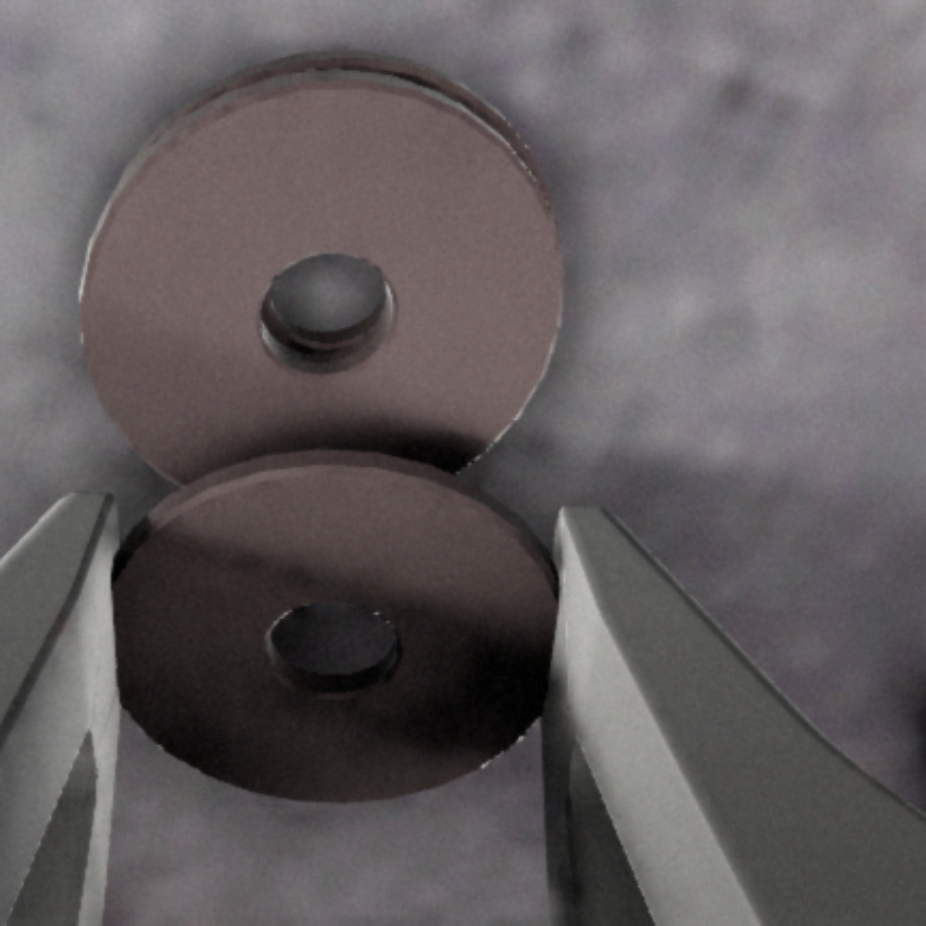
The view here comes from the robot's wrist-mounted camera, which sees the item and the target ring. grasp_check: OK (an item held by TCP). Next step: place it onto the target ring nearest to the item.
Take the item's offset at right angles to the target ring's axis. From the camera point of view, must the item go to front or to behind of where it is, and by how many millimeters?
To front, 18.7 mm
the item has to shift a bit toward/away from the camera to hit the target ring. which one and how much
toward, 18.7 mm
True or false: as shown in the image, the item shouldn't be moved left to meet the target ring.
True
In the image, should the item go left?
No
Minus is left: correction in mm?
5.1 mm
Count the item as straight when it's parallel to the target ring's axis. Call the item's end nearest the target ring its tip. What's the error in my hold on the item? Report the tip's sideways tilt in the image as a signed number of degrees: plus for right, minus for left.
11°
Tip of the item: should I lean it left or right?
Left.
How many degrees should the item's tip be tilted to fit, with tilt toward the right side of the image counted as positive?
-11°
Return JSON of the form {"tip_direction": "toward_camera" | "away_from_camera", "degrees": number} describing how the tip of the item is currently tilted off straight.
{"tip_direction": "toward_camera", "degrees": 6}
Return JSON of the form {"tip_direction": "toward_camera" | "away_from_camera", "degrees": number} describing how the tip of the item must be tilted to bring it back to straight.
{"tip_direction": "away_from_camera", "degrees": 6}
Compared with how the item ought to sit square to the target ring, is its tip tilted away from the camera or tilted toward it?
Toward it
